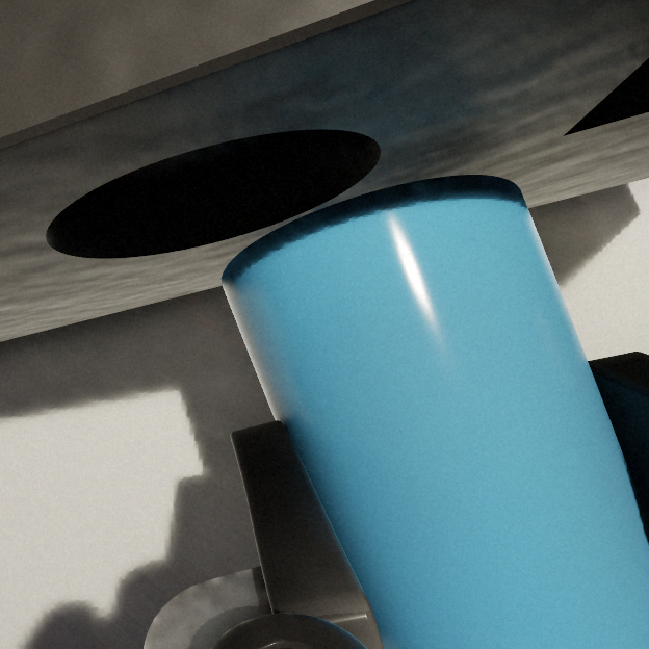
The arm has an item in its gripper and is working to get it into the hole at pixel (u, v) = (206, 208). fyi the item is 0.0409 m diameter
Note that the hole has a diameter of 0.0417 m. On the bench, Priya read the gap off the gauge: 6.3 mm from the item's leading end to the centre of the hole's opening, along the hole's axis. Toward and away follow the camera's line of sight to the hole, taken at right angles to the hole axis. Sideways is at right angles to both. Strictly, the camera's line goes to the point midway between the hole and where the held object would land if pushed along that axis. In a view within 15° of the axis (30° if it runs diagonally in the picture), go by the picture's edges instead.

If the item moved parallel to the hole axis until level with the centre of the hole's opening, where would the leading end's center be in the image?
(345, 205)

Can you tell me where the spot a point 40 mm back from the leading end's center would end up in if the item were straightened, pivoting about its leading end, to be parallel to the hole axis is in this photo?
(459, 540)

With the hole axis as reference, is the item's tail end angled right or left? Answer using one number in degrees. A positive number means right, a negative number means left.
+1.6

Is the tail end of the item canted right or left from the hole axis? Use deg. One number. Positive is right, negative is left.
+1.6

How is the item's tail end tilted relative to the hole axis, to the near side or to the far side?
near side

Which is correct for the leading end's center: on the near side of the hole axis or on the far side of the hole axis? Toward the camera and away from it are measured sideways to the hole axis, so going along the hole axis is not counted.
far side

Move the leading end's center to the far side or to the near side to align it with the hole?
near side

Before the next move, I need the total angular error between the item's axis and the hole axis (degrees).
7.6 degrees
